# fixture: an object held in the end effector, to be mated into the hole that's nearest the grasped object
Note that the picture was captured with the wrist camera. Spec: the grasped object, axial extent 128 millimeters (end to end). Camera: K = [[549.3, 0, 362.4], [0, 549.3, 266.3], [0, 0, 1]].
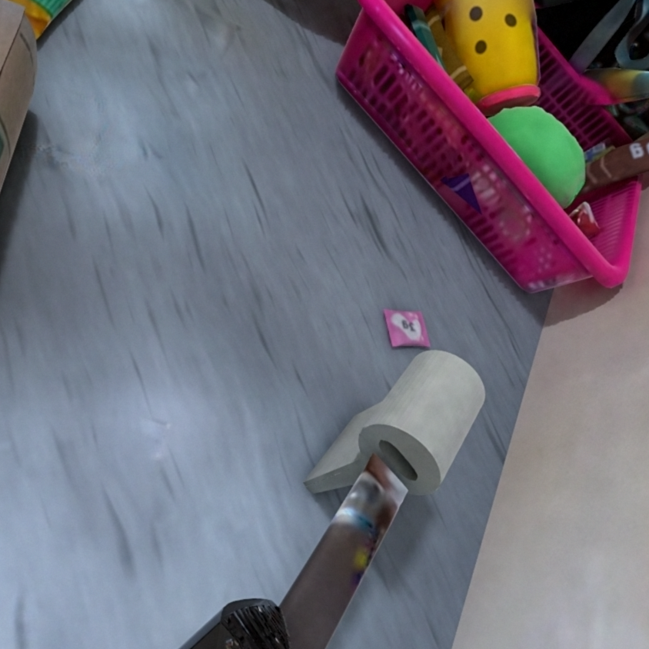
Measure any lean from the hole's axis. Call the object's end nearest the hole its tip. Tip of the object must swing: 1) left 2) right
2

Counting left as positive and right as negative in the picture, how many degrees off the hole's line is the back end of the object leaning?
-2.0°

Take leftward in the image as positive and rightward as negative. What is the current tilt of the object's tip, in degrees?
2.0°

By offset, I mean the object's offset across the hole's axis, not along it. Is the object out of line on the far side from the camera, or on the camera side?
On the far side from the camera, 4.5 mm.
